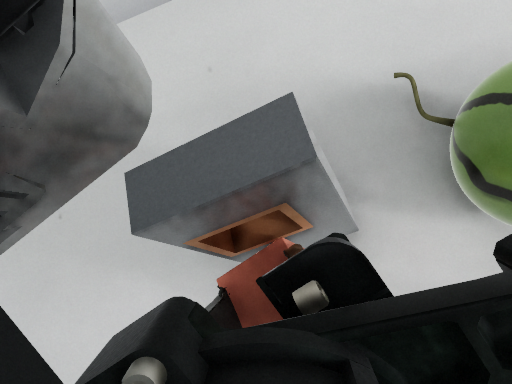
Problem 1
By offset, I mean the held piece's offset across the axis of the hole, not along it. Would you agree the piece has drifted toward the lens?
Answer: No
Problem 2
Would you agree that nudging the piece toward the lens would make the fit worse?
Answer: No
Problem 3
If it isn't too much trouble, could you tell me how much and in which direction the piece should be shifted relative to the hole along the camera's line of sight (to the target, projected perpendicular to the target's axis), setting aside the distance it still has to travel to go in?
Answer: 14.3 mm toward the camera
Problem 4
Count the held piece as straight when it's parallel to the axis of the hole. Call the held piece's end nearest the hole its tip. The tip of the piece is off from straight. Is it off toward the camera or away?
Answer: away
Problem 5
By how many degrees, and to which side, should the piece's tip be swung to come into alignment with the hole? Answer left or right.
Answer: 12 degrees, right
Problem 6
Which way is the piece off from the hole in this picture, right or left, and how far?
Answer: Right, 0.7 mm
